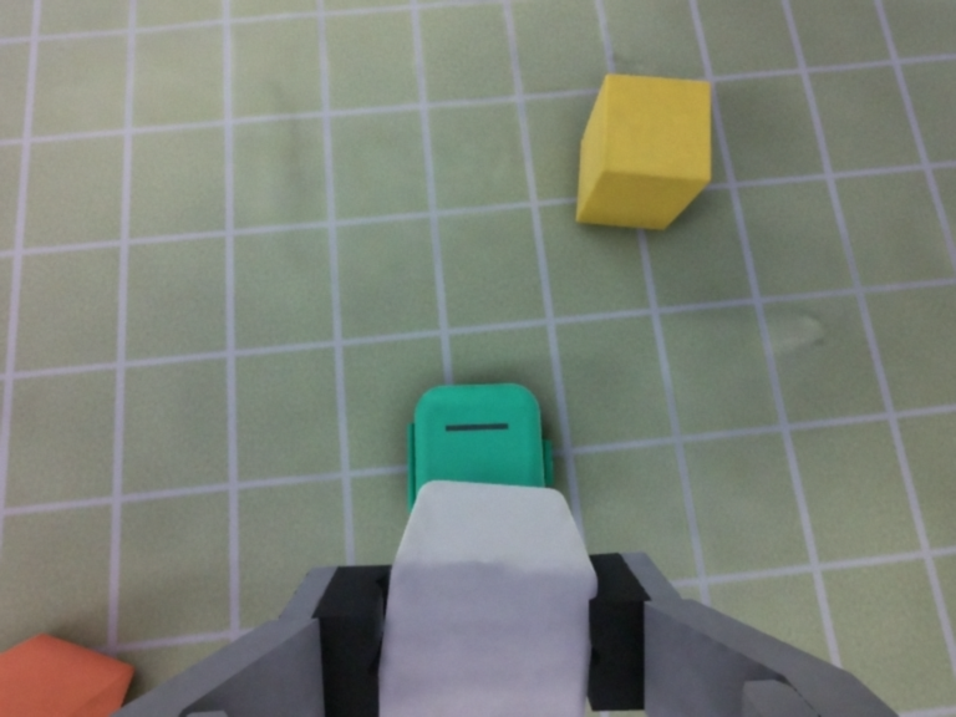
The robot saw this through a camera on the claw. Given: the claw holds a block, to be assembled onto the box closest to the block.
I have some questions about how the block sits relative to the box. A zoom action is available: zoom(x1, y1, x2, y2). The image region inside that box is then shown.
zoom(330, 287, 760, 717)
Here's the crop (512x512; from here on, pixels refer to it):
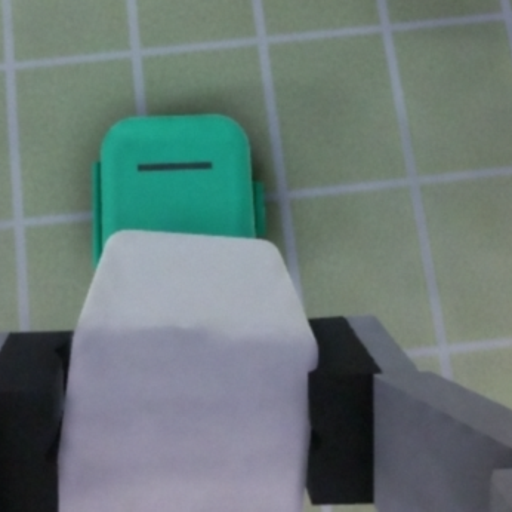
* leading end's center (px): (185, 317)
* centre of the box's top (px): (177, 216)
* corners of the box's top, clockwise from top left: (105, 128), (240, 122), (252, 309), (109, 315)
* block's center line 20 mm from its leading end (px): (192, 381)
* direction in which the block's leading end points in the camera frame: [-0.04, -0.03, 1.00]
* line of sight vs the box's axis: 4.6°
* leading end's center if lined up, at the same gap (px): (178, 230)
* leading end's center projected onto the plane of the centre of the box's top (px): (182, 282)
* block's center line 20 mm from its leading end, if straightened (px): (188, 354)

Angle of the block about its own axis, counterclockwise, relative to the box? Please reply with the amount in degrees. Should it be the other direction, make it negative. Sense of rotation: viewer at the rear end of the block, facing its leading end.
-7.4

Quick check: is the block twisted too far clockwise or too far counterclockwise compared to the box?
clockwise

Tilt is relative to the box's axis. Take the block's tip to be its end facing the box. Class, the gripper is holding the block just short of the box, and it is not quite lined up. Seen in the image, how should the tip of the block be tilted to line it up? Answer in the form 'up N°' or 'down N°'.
down 11.2°

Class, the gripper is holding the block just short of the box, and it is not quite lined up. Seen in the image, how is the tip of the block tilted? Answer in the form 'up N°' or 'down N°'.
up 11.2°

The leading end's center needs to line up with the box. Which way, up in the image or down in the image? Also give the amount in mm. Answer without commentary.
16 mm up

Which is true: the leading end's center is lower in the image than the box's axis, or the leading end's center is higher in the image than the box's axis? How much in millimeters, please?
16 mm lower

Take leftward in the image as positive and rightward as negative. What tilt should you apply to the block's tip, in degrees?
-2.0°

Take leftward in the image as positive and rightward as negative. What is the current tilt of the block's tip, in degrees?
2.0°

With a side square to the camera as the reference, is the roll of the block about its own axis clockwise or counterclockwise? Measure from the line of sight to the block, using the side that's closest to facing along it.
clockwise

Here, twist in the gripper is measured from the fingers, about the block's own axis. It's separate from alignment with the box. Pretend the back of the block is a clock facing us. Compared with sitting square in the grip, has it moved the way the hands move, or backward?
It has moved the way the hands move, 7.3°.

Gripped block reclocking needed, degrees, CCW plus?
+7.3°
